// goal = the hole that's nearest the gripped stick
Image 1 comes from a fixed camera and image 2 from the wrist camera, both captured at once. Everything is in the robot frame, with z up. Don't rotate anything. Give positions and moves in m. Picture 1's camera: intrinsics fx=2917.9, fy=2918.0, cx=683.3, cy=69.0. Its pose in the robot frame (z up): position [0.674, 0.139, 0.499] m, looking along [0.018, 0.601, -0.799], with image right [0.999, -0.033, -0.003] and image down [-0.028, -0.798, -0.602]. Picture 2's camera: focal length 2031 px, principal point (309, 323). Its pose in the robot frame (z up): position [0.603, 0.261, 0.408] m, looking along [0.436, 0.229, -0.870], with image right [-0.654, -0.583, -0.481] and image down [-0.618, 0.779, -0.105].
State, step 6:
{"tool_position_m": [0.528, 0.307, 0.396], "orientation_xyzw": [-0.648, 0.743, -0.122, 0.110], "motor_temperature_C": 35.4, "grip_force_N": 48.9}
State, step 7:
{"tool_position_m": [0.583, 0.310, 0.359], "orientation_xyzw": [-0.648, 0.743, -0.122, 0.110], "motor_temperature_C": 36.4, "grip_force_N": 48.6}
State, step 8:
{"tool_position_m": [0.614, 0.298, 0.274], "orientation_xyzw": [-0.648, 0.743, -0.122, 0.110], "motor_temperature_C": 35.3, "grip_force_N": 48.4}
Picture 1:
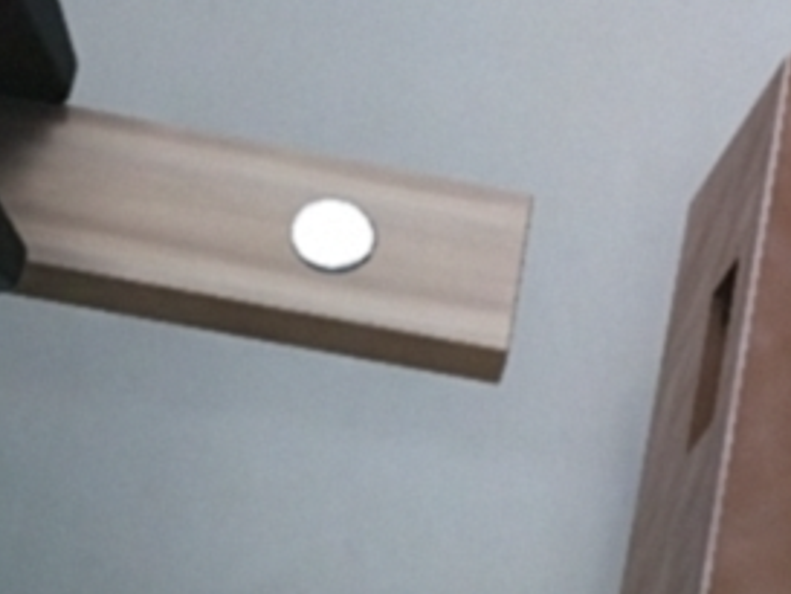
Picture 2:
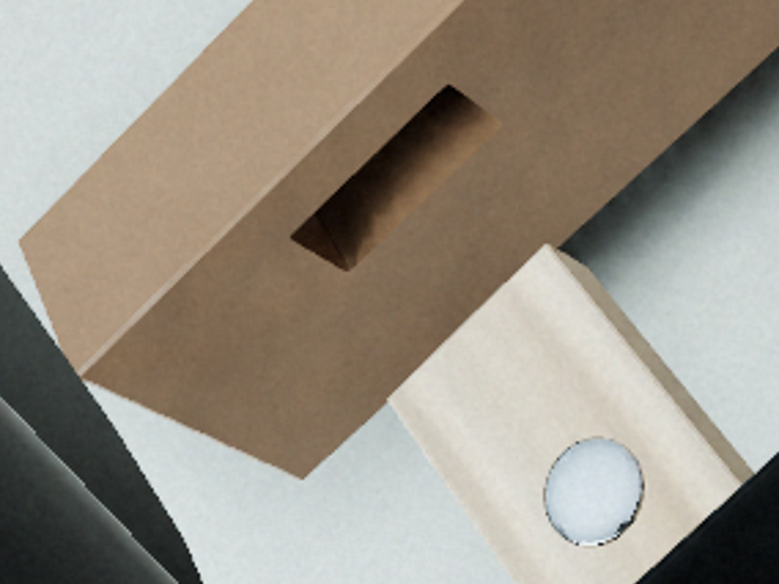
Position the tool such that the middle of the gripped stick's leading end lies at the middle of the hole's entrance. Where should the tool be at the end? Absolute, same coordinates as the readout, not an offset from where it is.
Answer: [0.633, 0.295, 0.265]
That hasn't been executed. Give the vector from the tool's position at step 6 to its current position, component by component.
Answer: [0.086, -0.009, -0.122]
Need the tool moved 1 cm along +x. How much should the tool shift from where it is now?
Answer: [0.010, 0.000, 0.000]
